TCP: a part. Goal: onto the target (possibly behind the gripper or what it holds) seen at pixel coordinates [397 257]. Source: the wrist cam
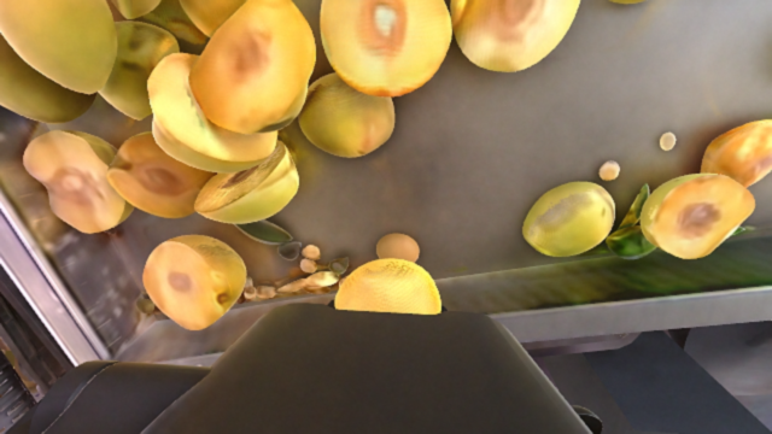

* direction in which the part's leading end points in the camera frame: [0.04, -0.30, 0.95]
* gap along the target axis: 70.4 mm
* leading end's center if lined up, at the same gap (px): (394, 324)
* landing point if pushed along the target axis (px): (394, 248)
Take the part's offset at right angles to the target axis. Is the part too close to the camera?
Yes.
